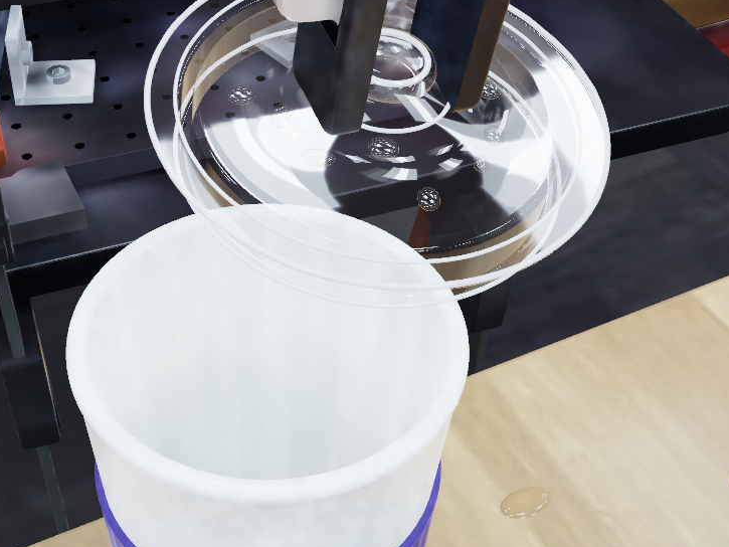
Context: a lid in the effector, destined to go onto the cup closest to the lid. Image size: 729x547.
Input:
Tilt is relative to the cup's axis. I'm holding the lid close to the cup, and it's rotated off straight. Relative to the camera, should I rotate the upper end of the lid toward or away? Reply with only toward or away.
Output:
away

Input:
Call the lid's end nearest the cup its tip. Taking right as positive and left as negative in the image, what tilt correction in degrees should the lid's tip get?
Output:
6°

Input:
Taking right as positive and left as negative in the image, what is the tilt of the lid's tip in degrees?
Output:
-6°

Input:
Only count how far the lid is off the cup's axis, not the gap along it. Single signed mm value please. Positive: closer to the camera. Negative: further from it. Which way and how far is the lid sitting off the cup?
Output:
-15.0
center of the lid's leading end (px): (368, 154)
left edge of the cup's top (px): (67, 323)
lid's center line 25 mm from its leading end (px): (387, 64)
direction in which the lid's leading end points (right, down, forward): [-0.10, 0.65, 0.76]
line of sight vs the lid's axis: 45°
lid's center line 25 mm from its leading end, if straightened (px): (374, 53)
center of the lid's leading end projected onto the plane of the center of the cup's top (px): (359, 286)
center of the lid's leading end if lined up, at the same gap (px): (267, 196)
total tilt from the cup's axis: 10°
